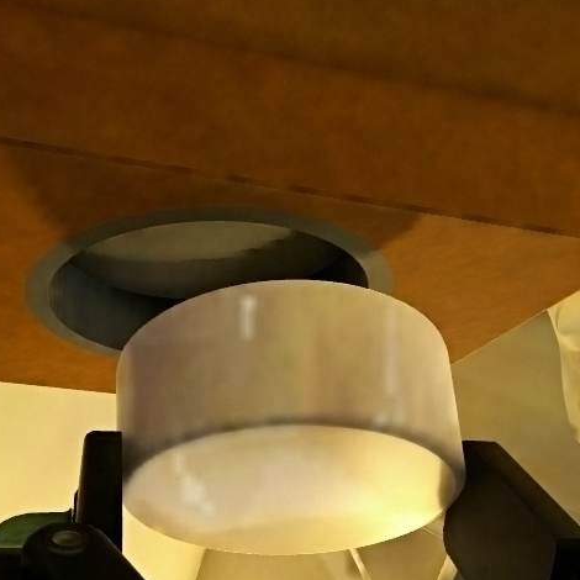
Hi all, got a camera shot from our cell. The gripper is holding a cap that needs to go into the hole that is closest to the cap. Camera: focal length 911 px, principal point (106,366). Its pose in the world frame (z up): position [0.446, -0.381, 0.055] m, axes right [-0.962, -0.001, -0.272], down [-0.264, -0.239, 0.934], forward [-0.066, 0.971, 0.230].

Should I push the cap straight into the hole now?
No. Swing the cap's back end 10° away from the camera, pivoting on its leading end. Shift the cap 13.6 mm left and 5.5 mm away from the camera. Then push it straight in.
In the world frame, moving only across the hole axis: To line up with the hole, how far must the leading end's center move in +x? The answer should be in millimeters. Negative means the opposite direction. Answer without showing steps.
+11.0
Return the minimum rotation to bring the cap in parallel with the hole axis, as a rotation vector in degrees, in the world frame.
[-9, -1, -3]
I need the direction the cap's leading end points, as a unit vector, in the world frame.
[0.16, 0.70, -0.69]
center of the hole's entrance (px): (205,301)
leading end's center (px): (276,371)
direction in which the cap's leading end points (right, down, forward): [0.03, -0.86, 0.51]
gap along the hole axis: 18.0 mm
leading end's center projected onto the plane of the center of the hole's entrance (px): (272,286)
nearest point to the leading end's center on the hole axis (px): (207,383)
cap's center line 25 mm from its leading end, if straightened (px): (283,499)
